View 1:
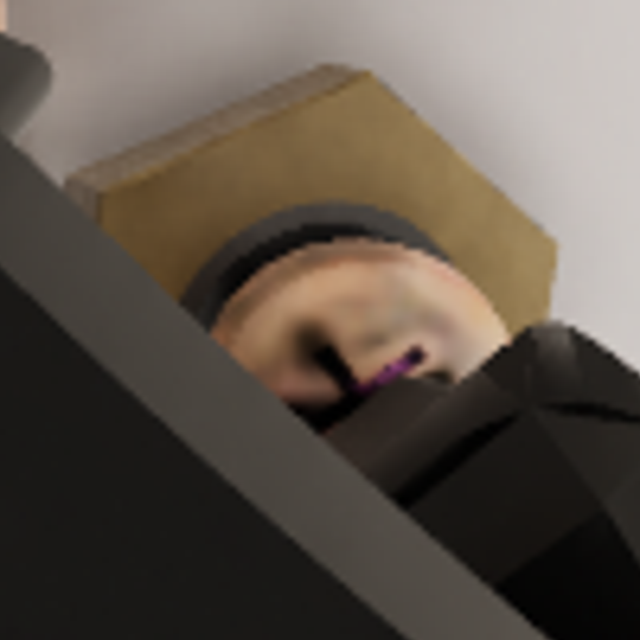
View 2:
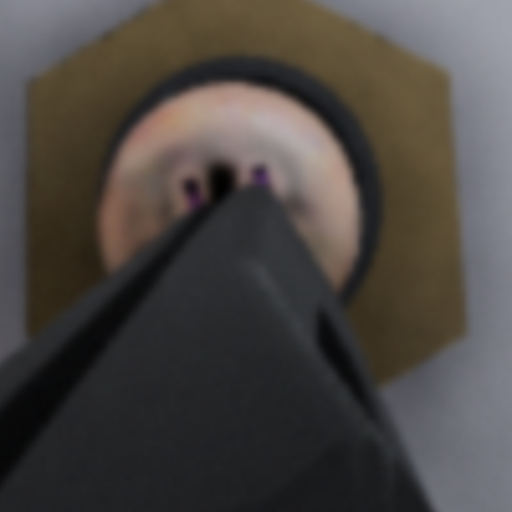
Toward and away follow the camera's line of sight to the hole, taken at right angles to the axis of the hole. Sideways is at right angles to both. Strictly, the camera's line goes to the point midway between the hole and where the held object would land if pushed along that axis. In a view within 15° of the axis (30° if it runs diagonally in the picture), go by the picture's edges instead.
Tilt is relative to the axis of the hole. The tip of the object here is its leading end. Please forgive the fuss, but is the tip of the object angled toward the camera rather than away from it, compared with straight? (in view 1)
No
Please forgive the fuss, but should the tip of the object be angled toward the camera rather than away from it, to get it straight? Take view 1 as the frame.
Yes
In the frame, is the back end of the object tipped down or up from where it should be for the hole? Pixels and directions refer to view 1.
down
